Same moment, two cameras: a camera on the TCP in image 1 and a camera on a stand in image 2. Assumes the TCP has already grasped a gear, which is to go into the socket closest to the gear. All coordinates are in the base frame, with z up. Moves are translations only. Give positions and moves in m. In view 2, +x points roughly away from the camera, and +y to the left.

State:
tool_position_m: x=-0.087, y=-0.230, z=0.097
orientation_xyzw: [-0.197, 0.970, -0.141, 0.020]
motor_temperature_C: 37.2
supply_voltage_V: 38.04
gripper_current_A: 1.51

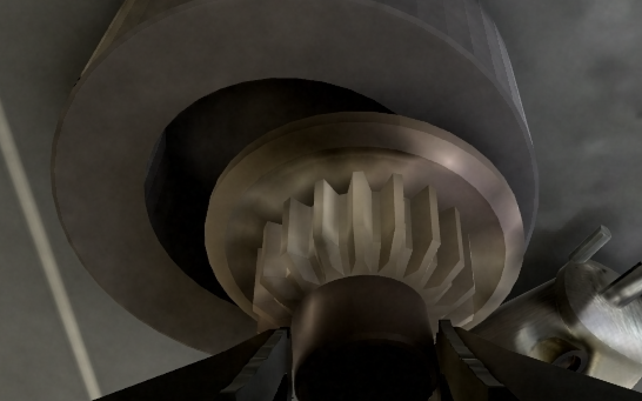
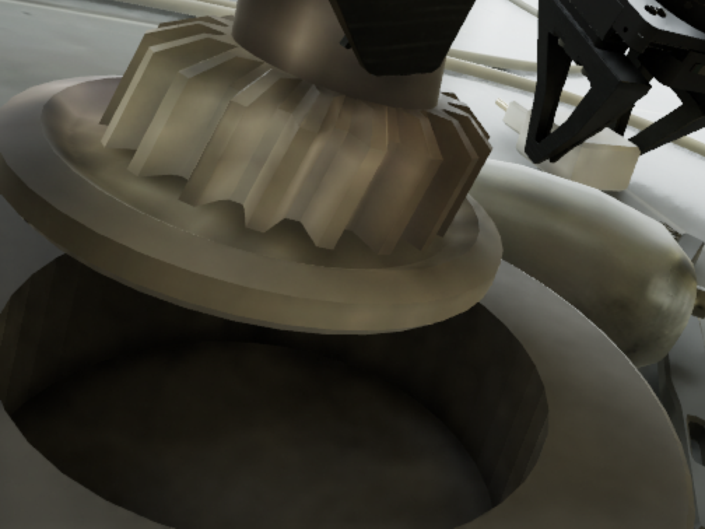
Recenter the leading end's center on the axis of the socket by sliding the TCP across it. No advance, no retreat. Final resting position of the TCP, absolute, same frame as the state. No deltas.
x=-0.102, y=-0.241, z=0.097

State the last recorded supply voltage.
38.04 V
